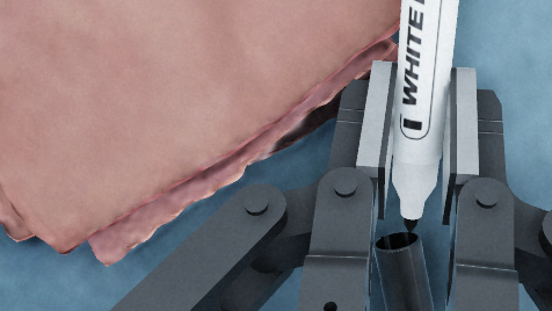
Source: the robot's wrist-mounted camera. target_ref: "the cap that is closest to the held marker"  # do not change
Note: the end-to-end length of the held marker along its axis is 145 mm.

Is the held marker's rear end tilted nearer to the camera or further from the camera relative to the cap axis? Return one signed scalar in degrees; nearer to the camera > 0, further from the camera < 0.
15
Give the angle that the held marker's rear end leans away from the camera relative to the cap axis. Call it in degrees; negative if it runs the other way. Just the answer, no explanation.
-15
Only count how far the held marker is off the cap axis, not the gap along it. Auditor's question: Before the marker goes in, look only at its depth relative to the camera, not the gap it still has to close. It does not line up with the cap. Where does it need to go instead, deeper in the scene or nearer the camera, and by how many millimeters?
Deeper in the scene, 3 mm
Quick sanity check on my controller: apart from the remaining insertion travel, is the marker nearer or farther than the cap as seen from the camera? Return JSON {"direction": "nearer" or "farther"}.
{"direction": "nearer"}
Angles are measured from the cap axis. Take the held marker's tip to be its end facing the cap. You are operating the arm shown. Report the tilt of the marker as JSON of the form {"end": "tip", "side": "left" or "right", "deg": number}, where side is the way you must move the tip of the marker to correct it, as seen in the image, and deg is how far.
{"end": "tip", "side": "right", "deg": 13}
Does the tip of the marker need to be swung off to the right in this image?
Yes.
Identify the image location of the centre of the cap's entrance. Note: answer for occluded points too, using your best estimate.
(396, 240)
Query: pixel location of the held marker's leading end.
(410, 230)
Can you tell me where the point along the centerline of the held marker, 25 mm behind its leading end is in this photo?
(416, 156)
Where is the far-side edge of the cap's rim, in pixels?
(395, 233)
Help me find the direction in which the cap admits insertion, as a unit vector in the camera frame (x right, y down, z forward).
[0.17, 0.95, 0.25]
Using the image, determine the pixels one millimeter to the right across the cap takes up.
3.3
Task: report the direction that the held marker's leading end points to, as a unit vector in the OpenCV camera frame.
[-0.08, 0.88, 0.47]
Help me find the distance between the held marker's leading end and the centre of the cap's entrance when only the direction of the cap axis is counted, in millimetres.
4
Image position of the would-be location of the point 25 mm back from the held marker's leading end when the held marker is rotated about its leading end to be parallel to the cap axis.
(395, 150)
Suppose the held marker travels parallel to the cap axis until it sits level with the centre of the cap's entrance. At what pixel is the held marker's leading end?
(412, 241)
